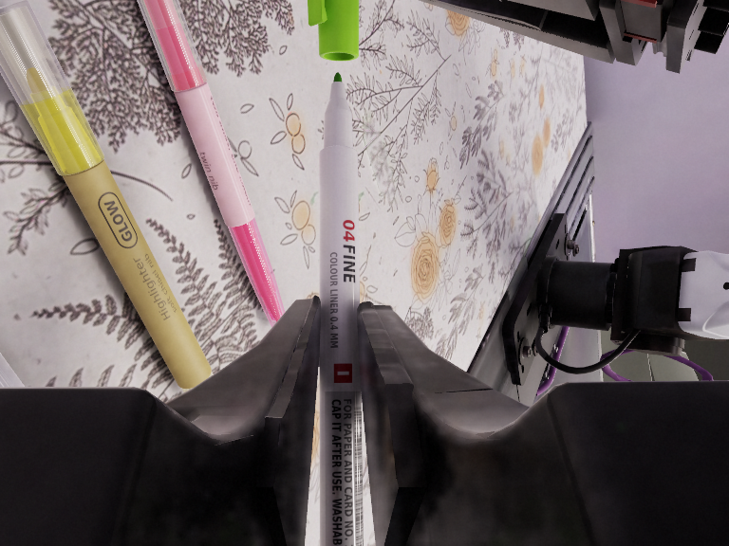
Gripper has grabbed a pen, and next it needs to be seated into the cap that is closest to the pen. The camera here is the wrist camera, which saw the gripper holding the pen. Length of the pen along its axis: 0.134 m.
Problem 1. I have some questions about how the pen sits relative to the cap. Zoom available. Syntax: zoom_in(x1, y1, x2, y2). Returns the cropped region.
zoom_in(240, 20, 420, 200)
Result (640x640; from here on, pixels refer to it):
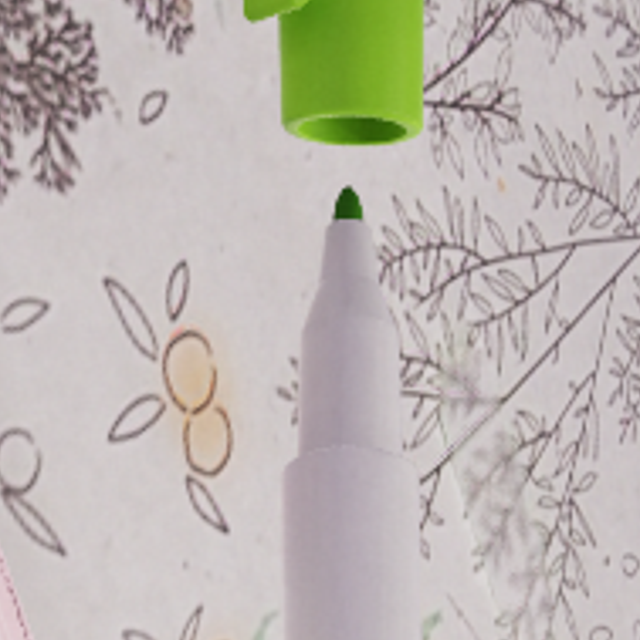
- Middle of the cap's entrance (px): [352, 129]
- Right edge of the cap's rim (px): [406, 129]
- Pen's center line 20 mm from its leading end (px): [350, 428]
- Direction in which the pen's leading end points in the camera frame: [-0.02, -0.98, 0.20]
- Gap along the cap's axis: 5.2 mm
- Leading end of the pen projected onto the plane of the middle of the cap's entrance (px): [347, 117]
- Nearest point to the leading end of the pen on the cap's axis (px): [352, 197]

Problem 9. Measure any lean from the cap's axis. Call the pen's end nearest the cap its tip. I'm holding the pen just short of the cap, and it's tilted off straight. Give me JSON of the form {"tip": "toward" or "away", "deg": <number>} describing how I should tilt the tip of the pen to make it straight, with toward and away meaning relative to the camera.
{"tip": "toward", "deg": 19}

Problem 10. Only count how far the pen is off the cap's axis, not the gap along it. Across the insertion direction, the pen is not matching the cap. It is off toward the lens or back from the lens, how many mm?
Toward the lens, 3.8 mm.

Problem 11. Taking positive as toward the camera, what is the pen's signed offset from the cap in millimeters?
+3.8 mm
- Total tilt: 19°
